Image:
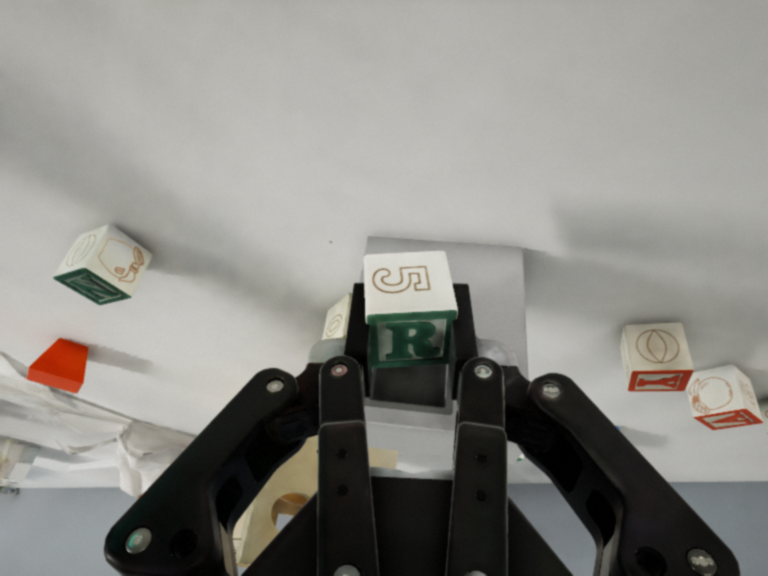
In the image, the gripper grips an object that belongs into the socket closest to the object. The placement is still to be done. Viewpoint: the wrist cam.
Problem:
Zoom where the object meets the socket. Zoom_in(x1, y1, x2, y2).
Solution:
zoom_in(330, 260, 520, 450)
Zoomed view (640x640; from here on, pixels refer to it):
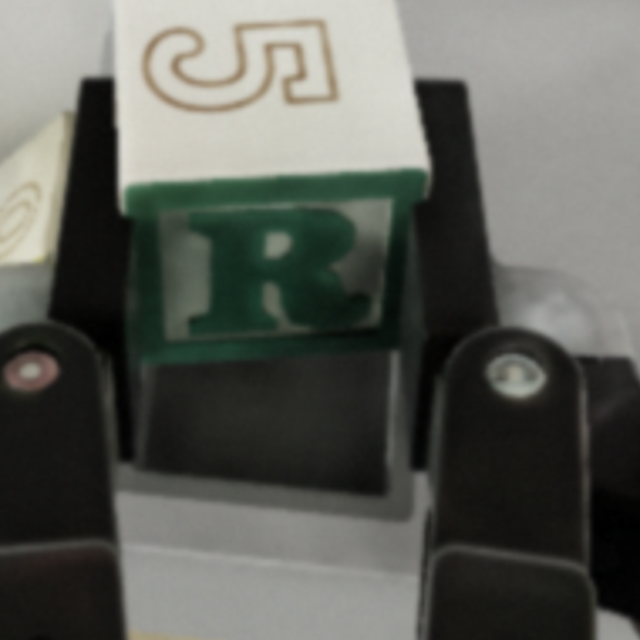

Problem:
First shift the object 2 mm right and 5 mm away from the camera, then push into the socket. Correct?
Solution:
No. That move goes the wrong way. Swing the object's rear end 12° toward the camera, pivoting on its leading end. Twist it 10° clockwise, as seen from its rear end. Shift the object 2 mm right and 5 mm toward the camera. Then slide it straight in.

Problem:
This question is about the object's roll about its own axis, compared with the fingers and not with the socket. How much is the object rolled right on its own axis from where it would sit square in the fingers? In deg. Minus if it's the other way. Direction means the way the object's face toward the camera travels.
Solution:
5

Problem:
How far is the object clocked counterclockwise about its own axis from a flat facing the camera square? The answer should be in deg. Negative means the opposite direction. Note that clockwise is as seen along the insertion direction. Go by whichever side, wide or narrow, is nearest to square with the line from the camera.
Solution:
5

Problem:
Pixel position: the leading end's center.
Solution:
[259, 254]

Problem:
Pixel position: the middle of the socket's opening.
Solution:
[270, 364]

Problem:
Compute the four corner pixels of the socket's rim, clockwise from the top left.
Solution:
[162, 243], [402, 265], [390, 497], [129, 470]

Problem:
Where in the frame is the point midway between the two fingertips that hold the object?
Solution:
[270, 144]

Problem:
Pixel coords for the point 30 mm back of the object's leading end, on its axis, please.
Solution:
[262, 68]

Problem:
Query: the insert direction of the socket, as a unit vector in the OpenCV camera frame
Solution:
[0.04, 0.55, 0.83]

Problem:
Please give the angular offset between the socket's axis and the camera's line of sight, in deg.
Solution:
24°

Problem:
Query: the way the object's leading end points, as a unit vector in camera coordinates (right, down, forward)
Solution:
[0.03, 0.71, 0.70]

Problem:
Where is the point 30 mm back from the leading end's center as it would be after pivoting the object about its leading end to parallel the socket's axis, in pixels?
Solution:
[260, 114]

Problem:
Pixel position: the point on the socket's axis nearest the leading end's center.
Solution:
[272, 293]

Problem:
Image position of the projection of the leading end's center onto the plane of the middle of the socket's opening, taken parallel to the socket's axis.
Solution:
[259, 327]
